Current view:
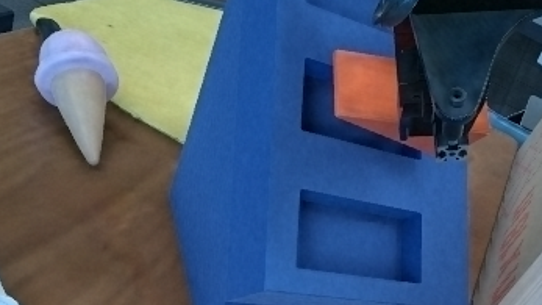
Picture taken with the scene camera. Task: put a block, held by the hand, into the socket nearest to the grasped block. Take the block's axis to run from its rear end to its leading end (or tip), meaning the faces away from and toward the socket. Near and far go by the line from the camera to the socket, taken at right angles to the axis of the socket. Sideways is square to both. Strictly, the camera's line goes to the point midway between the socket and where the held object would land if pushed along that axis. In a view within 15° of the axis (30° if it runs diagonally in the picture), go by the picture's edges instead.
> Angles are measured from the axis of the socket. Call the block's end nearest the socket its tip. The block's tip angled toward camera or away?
toward
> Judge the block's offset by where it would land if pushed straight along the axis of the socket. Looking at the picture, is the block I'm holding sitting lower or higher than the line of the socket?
lower
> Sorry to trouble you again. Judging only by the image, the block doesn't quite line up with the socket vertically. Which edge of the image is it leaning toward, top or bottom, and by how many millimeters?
Bottom, 3.9 mm
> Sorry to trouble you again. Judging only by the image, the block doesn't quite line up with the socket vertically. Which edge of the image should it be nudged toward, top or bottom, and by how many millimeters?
Top, 3.9 mm
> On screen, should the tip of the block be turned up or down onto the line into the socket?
up
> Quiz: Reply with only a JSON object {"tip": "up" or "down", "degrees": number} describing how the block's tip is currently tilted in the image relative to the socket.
{"tip": "down", "degrees": 4}
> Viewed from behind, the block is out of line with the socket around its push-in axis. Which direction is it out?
Clockwise
